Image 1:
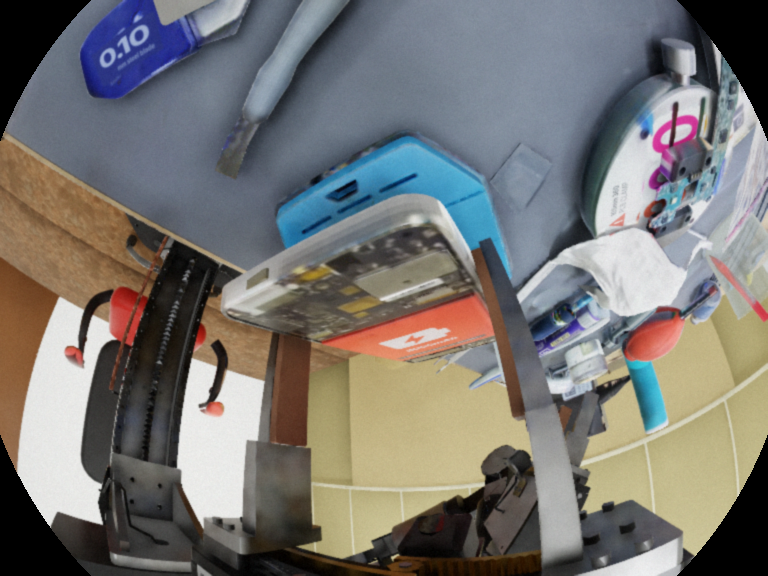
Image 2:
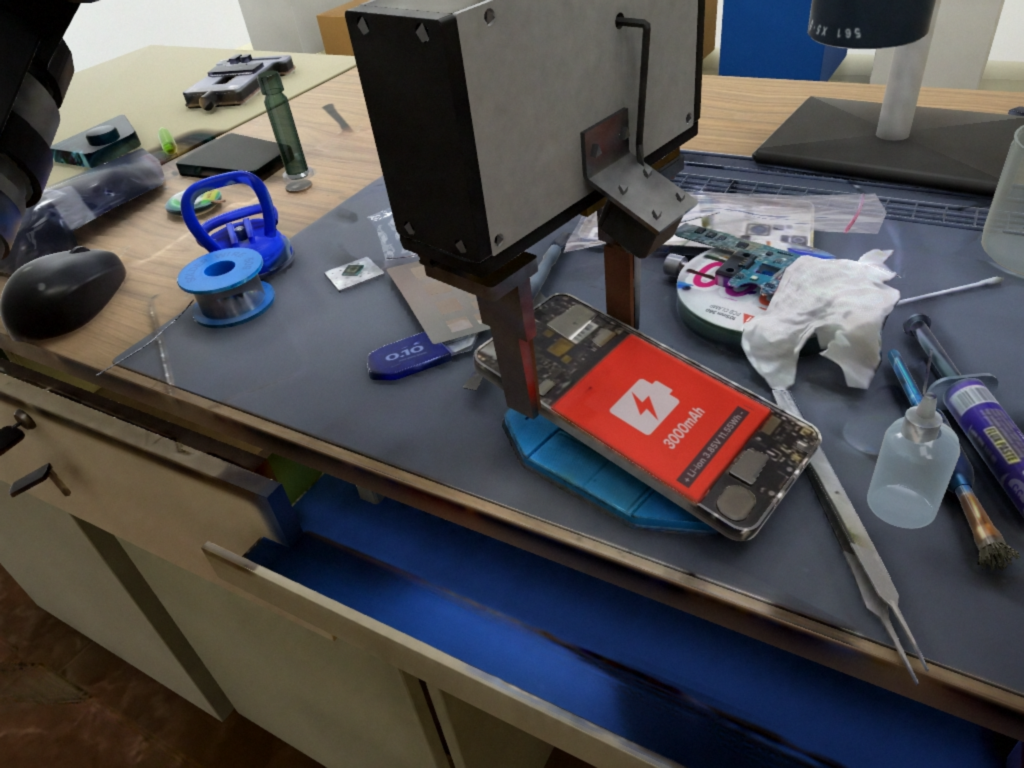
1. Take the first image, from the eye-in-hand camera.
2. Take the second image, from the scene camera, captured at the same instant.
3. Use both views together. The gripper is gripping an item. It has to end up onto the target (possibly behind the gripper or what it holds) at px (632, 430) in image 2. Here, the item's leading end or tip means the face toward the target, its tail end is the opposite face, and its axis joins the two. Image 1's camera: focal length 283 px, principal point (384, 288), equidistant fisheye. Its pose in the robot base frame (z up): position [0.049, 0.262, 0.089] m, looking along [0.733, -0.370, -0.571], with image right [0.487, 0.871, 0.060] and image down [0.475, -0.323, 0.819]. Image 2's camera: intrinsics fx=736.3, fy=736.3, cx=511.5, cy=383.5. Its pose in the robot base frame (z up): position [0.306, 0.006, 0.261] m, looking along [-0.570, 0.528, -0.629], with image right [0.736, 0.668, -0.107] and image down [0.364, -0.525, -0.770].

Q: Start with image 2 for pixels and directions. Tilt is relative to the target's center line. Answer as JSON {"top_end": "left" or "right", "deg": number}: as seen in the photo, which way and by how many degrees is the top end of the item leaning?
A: {"top_end": "right", "deg": 8.4}
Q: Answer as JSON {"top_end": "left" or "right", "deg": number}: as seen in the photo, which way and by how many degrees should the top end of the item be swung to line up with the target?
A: {"top_end": "left", "deg": 8.4}
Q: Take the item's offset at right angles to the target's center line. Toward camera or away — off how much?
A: 3.9 mm toward the camera.
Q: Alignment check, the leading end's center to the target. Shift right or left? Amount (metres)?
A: left, 0.0022 m
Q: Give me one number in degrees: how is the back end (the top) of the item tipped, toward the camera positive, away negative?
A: +6.7°
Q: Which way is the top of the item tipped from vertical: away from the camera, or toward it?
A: toward
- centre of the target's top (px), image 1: (411, 273)
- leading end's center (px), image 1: (416, 315)
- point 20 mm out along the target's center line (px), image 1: (417, 310)
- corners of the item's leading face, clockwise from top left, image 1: (214, 290), (432, 168), (509, 324), (411, 352)
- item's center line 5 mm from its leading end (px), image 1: (418, 326)
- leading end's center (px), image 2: (637, 404)
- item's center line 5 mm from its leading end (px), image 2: (639, 397)
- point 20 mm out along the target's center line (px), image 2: (632, 399)
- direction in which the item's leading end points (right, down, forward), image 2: [-0.02, 0.68, 0.73]
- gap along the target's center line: 0.0202 m
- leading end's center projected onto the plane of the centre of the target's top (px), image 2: (637, 435)
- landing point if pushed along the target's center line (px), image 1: (411, 279)
